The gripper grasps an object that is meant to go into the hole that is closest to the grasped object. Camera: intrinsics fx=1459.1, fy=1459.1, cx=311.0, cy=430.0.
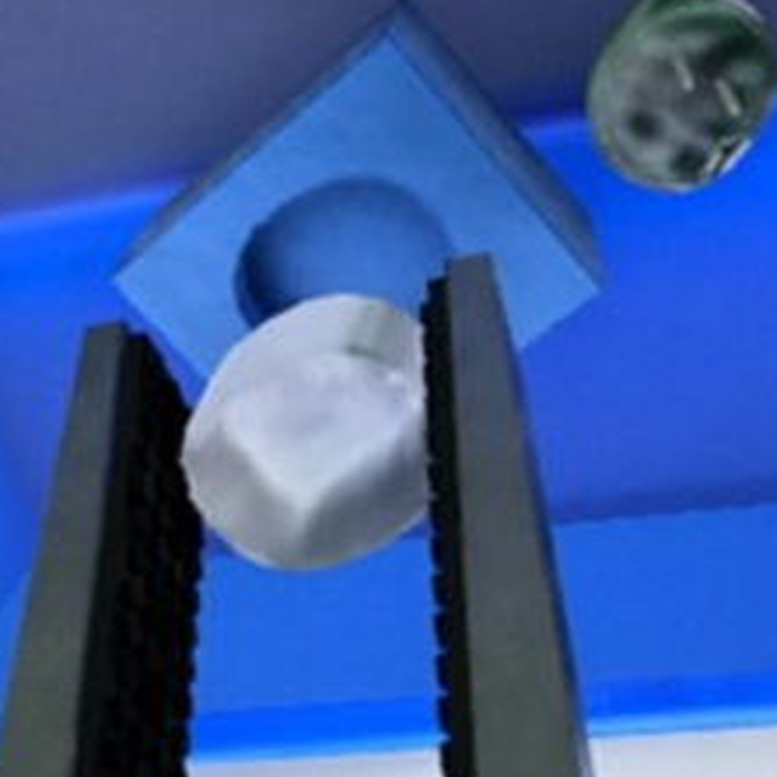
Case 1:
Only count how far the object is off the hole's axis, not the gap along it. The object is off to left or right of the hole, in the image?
Right
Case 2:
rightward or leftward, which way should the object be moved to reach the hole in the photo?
leftward
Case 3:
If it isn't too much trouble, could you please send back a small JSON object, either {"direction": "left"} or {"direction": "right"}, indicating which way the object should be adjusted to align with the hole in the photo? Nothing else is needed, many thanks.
{"direction": "left"}
